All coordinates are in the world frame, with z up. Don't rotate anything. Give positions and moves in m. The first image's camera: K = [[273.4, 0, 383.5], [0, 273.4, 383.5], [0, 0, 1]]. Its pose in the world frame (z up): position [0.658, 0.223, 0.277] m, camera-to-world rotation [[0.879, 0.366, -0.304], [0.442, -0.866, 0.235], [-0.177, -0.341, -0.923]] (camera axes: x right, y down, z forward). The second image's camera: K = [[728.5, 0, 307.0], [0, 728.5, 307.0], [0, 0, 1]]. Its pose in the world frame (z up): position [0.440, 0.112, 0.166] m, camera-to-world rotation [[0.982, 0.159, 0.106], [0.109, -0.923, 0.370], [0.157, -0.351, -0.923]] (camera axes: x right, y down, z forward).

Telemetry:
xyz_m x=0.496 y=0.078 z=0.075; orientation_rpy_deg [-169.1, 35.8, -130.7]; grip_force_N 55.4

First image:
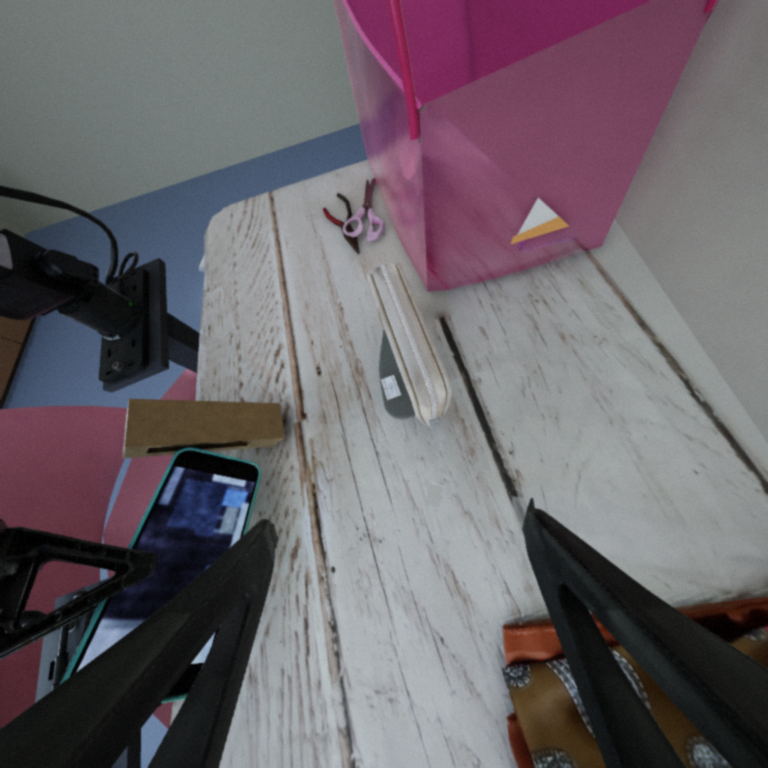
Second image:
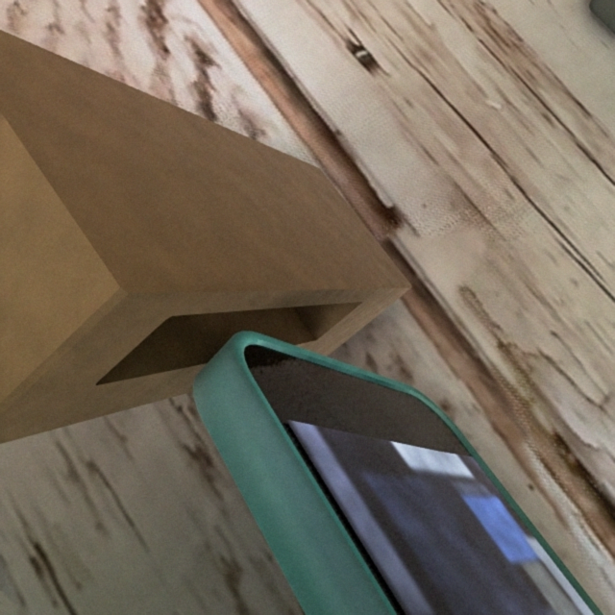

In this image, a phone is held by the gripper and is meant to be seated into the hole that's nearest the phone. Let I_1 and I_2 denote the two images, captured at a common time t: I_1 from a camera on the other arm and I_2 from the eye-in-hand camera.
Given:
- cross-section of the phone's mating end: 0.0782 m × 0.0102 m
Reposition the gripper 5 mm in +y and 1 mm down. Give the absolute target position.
x=0.496 y=0.083 z=0.074
